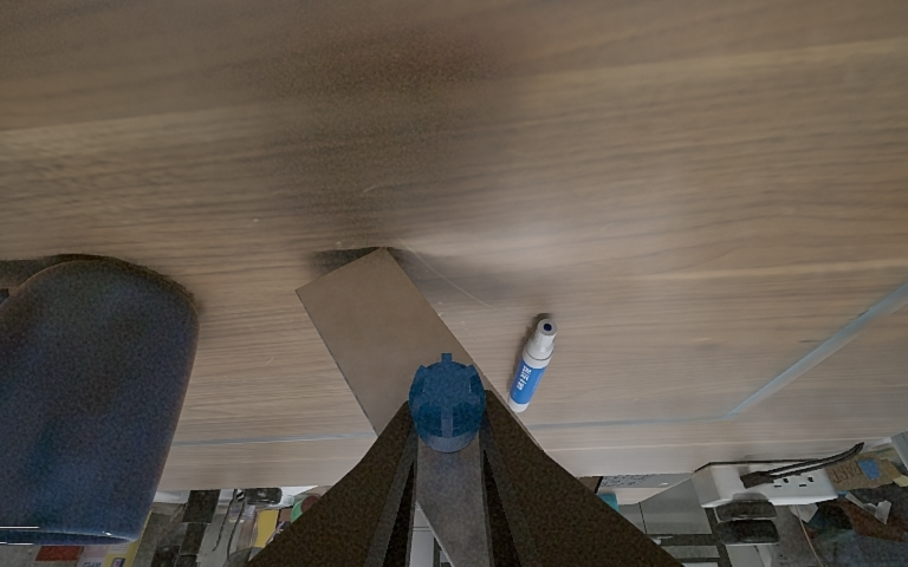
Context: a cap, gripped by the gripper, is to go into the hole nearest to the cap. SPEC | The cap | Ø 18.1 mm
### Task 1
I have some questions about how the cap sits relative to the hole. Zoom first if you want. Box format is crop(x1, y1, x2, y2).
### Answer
crop(370, 340, 550, 520)
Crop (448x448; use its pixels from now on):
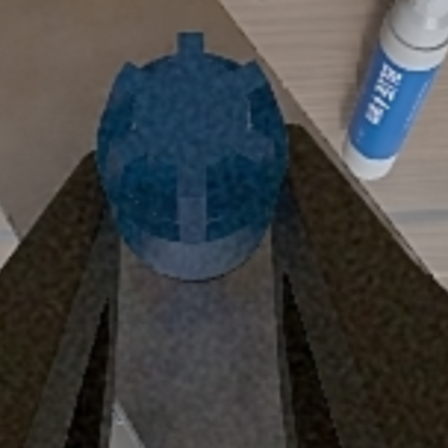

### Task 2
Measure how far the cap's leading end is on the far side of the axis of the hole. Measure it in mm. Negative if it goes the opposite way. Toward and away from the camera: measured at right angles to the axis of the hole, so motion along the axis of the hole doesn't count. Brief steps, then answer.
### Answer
Leading end at [193, 194], hole at [194, 205]
Gap along the axis ≈ 24.4 mm
Pushed straight in, it lands at [193, 253]
Its miss has a component of 48.3 px toward the camera
Scale that way ≈ 7.78 px/mm
Offset = 48.3 / 7.78 = 6.2 mm
So: -6.2

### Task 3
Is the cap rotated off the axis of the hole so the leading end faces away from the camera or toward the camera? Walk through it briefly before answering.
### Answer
Leading end at [193, 194]
20 mm back along its center line: [192, 140]
If it were straight, that would be at [193, 128]
The difference has a component of 11.6 px toward the camera
At about 10.29 px/mm, that's 11.6 / 10.29 = 1.1 mm
Its rear end leans asin(1.1 / 20) = 3° that way, so its leading end points away from the camera
So: Away
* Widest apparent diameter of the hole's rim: 149 px
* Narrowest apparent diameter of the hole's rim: 146 px
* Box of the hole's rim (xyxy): [121, 134, 268, 281]
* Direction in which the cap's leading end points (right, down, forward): [-0.01, 0.53, 0.85]
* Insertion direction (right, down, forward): [-0.01, 0.58, 0.82]
